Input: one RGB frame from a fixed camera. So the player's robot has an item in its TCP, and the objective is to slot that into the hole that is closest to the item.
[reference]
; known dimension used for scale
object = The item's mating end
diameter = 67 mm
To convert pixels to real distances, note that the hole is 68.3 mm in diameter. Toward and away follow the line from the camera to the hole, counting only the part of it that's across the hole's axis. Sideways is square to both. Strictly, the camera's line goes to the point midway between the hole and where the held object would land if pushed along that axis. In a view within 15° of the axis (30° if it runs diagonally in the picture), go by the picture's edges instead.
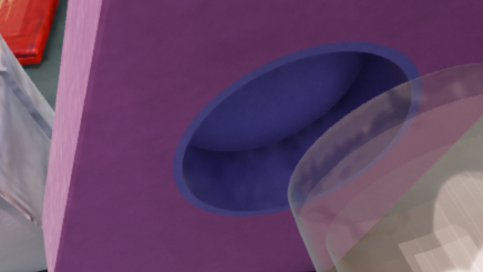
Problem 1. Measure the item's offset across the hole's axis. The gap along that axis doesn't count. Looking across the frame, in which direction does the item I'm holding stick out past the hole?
To the right.
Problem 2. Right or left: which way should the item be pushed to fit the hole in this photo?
It should be pushed to the left.
